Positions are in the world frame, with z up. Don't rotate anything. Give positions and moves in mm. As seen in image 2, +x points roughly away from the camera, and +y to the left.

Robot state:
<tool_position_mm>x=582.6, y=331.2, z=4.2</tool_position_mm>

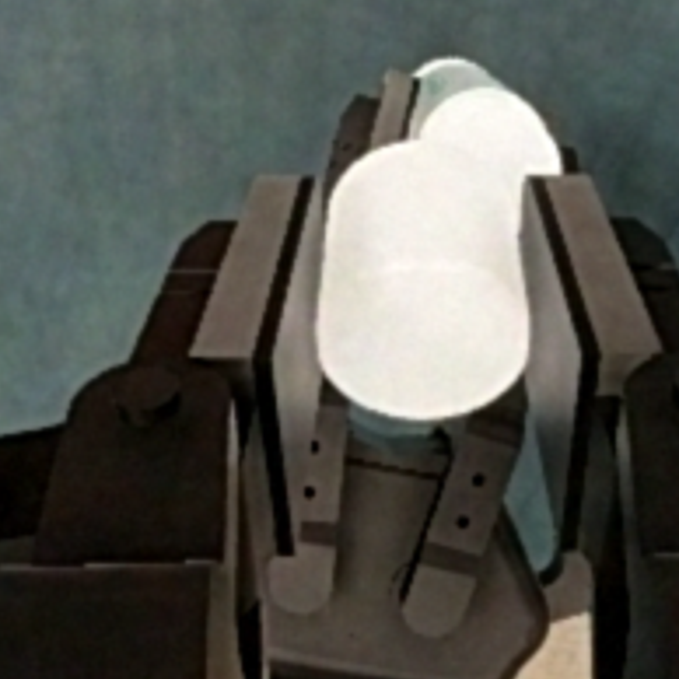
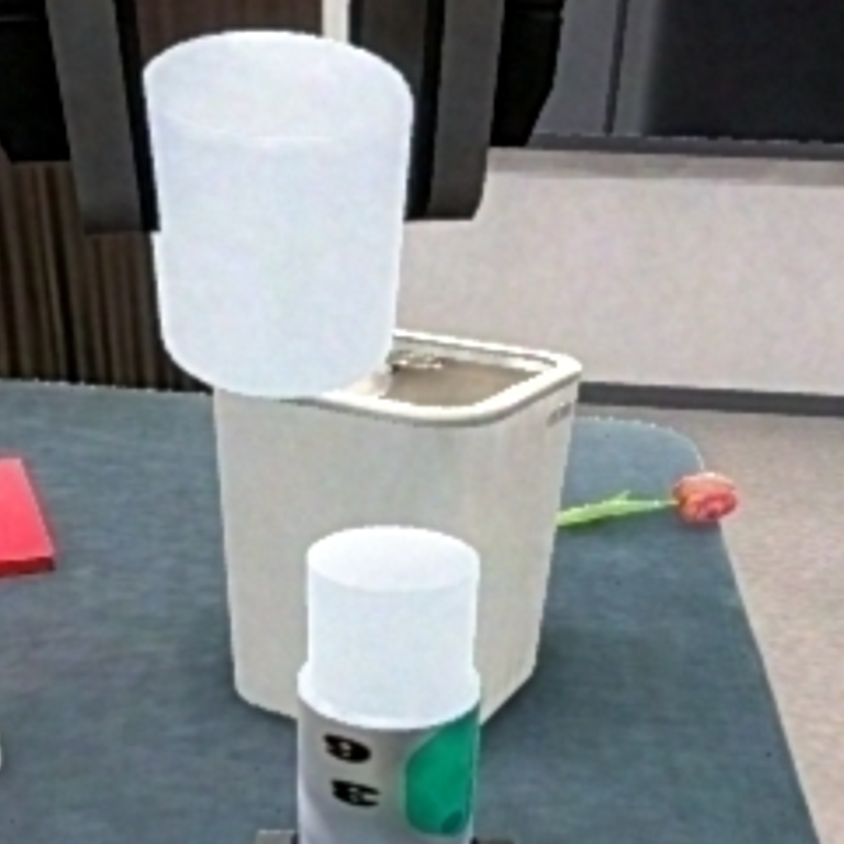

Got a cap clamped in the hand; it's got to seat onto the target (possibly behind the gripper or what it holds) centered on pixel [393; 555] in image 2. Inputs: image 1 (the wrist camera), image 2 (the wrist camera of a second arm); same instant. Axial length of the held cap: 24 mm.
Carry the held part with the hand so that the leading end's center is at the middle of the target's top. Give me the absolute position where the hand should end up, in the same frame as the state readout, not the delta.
x=585.3, y=318.3, z=-21.5
